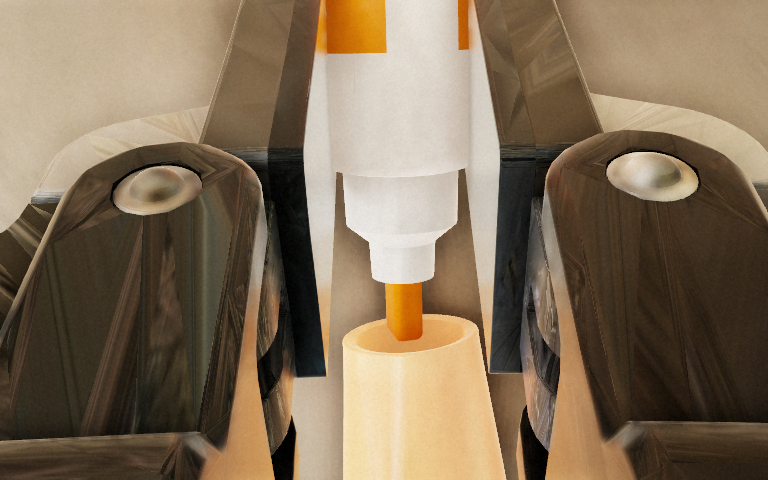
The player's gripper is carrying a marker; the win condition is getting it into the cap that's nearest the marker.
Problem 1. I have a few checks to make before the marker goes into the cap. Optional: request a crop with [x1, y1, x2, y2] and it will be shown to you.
[230, 40, 660, 470]
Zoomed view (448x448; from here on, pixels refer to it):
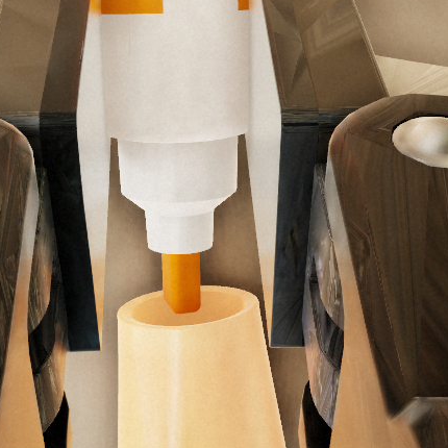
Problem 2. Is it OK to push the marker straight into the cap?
Not yet. Tilt the marker's back end 3.8° to the left and 3.2° away from the viewer, pivoting on its leading end. Shift the marker 3.0 mm away from the viewer. Then push it straight in.
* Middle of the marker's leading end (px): [181, 307]
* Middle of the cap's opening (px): [187, 305]
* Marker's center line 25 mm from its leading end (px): [175, 73]
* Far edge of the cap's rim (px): [185, 289]
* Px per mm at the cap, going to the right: 9.0
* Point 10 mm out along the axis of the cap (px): [179, 216]
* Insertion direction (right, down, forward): [0.10, 0.98, 0.18]
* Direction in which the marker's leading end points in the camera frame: [0.03, 0.97, 0.23]
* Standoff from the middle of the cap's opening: 0.7 mm
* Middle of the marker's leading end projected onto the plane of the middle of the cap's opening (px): [182, 313]
